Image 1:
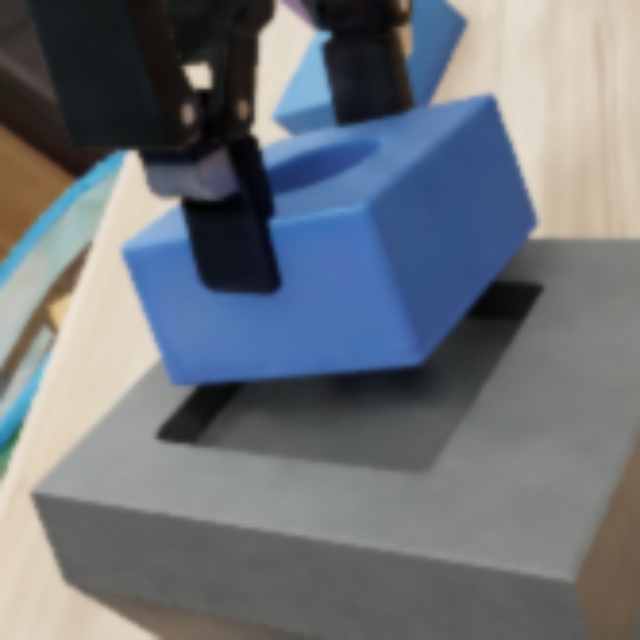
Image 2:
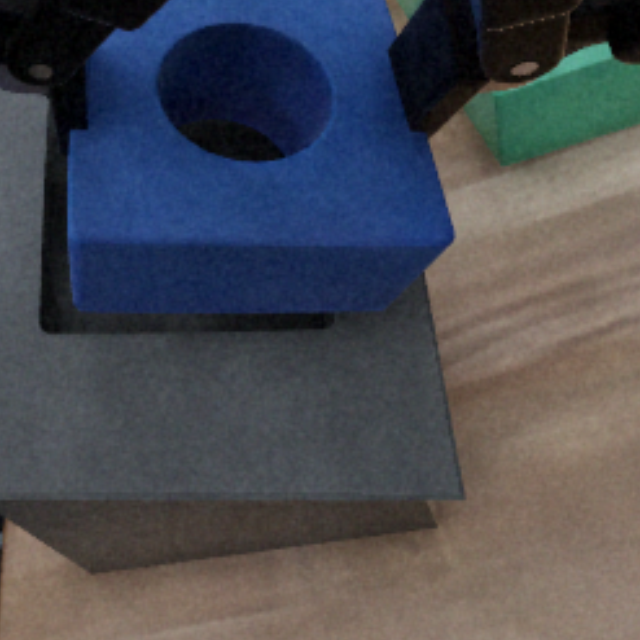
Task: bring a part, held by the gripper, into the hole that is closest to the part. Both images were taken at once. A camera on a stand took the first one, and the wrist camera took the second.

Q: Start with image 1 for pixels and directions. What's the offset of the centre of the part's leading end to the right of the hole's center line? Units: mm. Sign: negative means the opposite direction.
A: +5.7
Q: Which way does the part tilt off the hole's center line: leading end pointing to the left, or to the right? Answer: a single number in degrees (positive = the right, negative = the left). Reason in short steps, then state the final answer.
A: Leading end at x=360, y=303
30 mm back along its center line: x=319, y=196
If it were straight, that would be at x=329, y=199
The difference has a component of 8.7 px to the left
At about 3.97 px/mm, that's 8.7 / 3.97 = 2.2 mm
Its rear end leans asin(2.2 / 30) = 4° that way, so its leading end points to the right
Answer: +4
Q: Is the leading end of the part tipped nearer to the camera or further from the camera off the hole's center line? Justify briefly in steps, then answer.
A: If it were straight, the part would be seen about 62° from end-on
It's seen about 71° from end-on
Its rear end leans 71 - 62 = 9° further from the camera, so its leading end points nearer to the camera
Answer: Nearer
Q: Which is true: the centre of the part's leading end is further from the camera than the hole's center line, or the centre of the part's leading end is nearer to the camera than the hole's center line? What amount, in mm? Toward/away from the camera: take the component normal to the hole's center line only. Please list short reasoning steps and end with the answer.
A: Image 1: leading end at x=360, y=303, hole at x=353, y=359
Image 2: leading end at x=218, y=179, hole at x=179, y=195
Let g be the gap along the axis, d the offset away from image 1's camera, and s the offset to the right in image 1
s ≈ 5.7 mm
In image 1 it looks 12.9 mm out along the axis: 0.86 g + 0.5 d = 12.9
In image 2 it looks 10.0 mm across the axis (right is positive): 0.75 d + 0.66 s = 10.0
Solving: g = 10.2 mm, d = 8.3 mm
Answer: Further, 8.3 mm
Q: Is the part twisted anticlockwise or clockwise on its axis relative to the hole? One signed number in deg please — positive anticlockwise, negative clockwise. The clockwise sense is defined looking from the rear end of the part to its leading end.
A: 0
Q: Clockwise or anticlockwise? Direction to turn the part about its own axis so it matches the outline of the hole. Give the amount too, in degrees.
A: 0°
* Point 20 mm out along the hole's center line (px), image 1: x=332, y=290
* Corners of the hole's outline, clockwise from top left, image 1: x=299, y=275, x=548, y=283, x=427, y=475, x=147, y=440
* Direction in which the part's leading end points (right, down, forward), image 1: [0.35, 0.93, 0.12]
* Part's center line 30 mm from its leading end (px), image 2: x=237, y=109
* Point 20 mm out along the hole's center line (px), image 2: x=181, y=165
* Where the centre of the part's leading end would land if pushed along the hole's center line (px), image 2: x=215, y=193
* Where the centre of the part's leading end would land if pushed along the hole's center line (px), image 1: x=370, y=337
